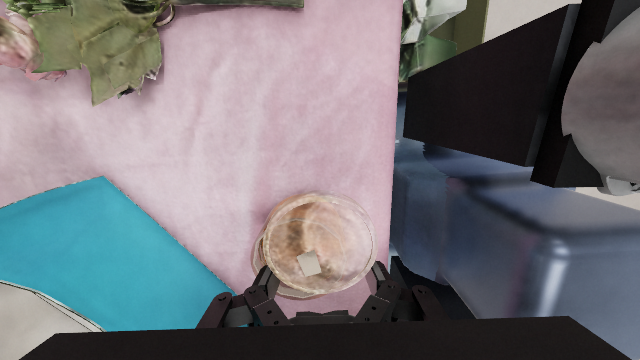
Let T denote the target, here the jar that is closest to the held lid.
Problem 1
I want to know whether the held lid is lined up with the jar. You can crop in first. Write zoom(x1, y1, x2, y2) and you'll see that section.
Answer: zoom(210, 80, 490, 360)
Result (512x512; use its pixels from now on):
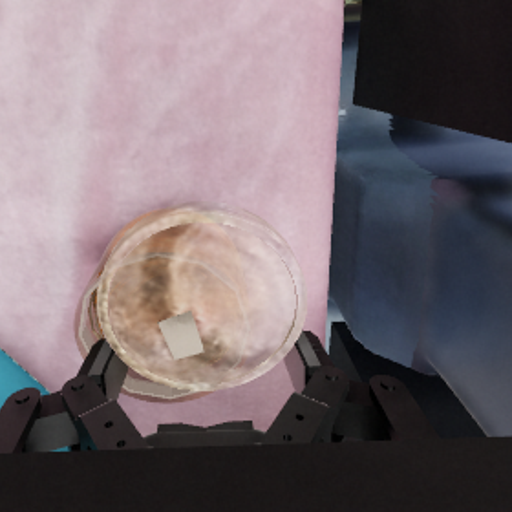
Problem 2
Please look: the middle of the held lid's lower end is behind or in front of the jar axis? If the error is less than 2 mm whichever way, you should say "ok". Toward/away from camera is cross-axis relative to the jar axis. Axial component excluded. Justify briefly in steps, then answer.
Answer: Leading end at (202, 294), jar at (164, 331)
Gap along the axis ≈ 3.3 mm
Pushed straight on, it lands at (202, 290)
Its miss has a component of 43.7 px toward the viewer
Scale that way ≈ 1.86 px/mm
Offset = 43.7 / 1.86 = 23.5 mm
=> in front
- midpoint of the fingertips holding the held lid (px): (205, 336)
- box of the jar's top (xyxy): [79, 255, 248, 397]
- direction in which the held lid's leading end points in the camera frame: [-0.01, -0.30, 0.95]
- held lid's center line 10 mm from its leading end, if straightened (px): (202, 308)
